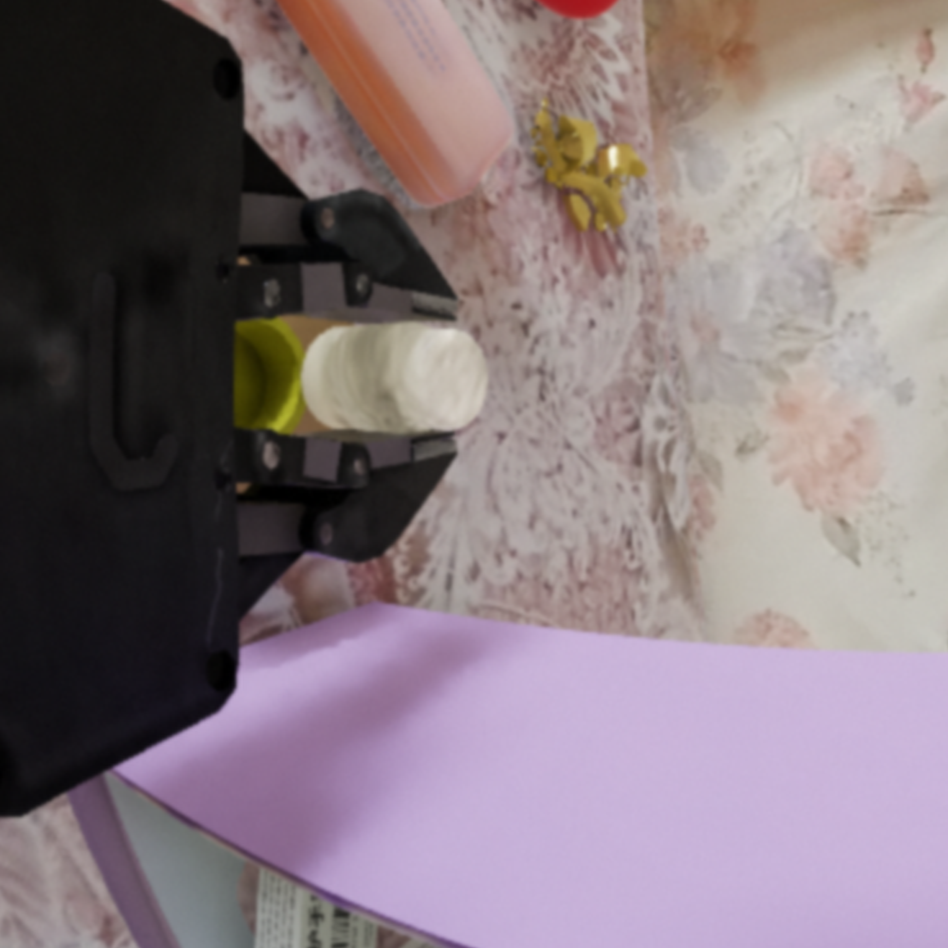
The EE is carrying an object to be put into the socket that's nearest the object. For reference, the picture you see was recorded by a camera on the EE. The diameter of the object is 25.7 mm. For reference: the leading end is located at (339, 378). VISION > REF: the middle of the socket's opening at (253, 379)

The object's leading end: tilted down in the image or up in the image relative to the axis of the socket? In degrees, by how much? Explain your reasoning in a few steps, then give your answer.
Leading end at (339, 378)
30 mm back along its center line: (414, 379)
If it were straight, that would be at (415, 370)
The difference has a component of 8.7 px down in the image
At about 4.43 px/mm, that's 8.7 / 4.43 = 2.0 mm
Its rear end leans asin(2.0 / 30) = 4° that way, so its leading end points up in the image
Final answer: Up, 4°
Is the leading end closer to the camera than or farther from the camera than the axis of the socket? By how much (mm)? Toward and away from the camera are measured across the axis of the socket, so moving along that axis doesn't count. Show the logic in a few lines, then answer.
Leading end at (339, 378), socket at (253, 379)
Gap along the axis ≈ 13.2 mm
Pushed straight in, it lands at (311, 381)
Its miss has a component of 57.6 px farther from the camera
Scale that way ≈ 3.11 px/mm
Offset = 57.6 / 3.11 = 18.5 mm
Final answer: Farther, 18.5 mm
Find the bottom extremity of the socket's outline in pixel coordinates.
(260, 439)
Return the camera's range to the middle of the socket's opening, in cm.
19.2 cm
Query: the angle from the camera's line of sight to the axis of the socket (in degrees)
30°
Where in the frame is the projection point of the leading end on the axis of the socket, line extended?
(279, 376)
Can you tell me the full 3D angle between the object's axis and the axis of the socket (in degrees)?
4°
